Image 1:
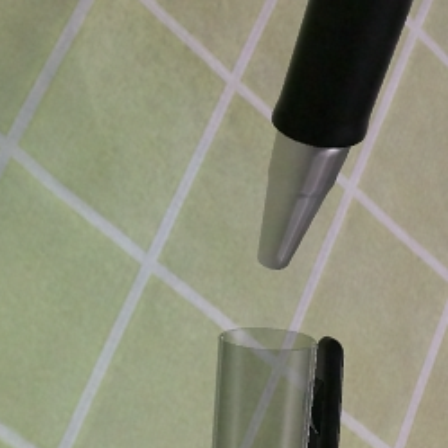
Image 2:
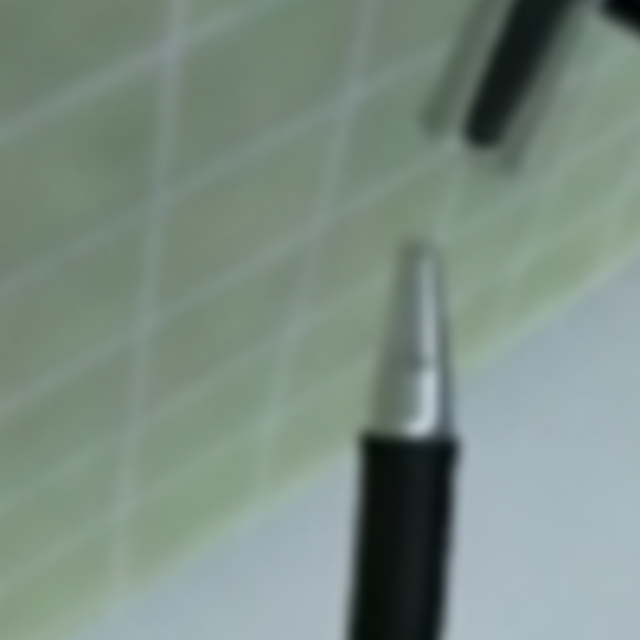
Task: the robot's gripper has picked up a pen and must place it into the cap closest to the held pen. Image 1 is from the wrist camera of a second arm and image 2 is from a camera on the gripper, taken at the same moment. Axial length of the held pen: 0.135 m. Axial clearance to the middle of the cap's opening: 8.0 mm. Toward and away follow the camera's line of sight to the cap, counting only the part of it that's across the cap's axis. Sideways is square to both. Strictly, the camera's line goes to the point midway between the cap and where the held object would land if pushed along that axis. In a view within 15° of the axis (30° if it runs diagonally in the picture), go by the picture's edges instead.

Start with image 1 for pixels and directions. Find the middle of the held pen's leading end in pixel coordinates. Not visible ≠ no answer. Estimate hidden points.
(272, 262)
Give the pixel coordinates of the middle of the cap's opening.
(267, 338)
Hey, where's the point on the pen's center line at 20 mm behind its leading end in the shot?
(332, 81)
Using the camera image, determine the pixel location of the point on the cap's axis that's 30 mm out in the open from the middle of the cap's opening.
(291, 40)
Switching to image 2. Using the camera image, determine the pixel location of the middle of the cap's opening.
(465, 154)
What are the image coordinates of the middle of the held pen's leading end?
(417, 240)
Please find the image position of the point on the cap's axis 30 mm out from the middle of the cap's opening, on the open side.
(298, 485)
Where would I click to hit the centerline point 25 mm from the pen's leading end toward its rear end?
(401, 553)
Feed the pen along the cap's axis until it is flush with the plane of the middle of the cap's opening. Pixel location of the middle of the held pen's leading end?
(460, 151)
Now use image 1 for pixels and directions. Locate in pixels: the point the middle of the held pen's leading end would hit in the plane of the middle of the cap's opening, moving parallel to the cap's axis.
(265, 337)
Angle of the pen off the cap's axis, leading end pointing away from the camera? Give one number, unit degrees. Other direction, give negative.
22
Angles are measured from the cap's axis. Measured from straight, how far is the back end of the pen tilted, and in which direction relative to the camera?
22°, toward the camera
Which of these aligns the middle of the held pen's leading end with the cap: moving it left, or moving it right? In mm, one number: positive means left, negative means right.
-0.1
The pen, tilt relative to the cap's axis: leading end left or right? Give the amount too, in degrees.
left, 11 deg
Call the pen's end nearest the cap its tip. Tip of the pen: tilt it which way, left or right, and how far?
11° to the right
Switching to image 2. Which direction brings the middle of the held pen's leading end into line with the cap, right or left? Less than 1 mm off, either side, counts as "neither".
neither
